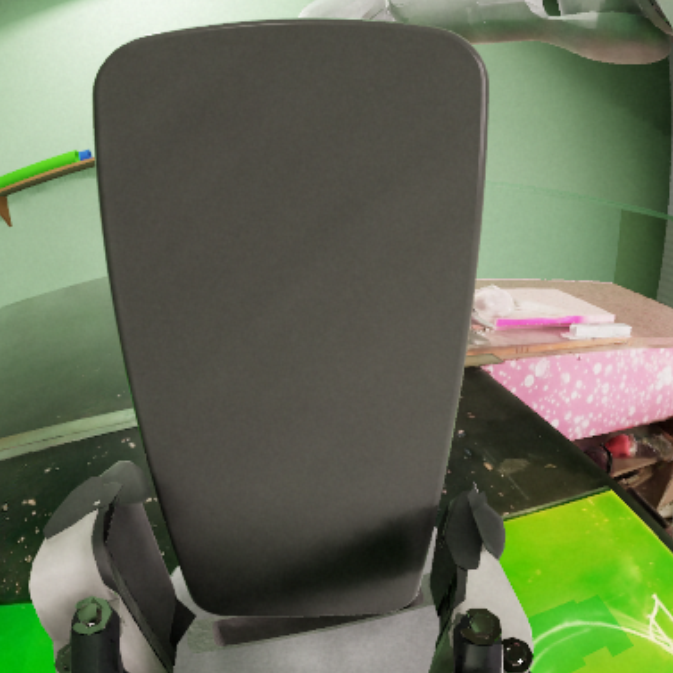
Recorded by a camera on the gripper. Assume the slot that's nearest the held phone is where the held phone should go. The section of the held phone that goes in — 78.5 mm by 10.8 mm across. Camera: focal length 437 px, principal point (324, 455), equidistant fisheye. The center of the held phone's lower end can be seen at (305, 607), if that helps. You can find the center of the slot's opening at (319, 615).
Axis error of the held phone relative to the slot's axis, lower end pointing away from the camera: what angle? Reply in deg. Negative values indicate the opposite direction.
1
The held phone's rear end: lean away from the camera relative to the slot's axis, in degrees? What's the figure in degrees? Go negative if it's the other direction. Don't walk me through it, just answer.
-1
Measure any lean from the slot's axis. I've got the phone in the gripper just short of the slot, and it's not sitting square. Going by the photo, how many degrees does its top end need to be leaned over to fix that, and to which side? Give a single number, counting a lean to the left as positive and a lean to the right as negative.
3°
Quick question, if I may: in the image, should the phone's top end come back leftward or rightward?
It should come back 3° leftward.
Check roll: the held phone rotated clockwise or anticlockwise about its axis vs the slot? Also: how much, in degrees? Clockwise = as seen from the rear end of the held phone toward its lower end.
10° clockwise
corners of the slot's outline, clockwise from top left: (212, 620), (416, 579), (427, 603), (213, 647)
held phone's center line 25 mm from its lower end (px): (302, 561)
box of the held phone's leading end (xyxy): [214, 592, 398, 619]
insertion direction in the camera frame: [0.06, 0.82, 0.56]
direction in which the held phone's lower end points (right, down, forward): [0.00, 0.82, 0.57]
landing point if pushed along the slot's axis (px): (306, 616)
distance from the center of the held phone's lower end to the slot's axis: 4.7 mm
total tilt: 4°
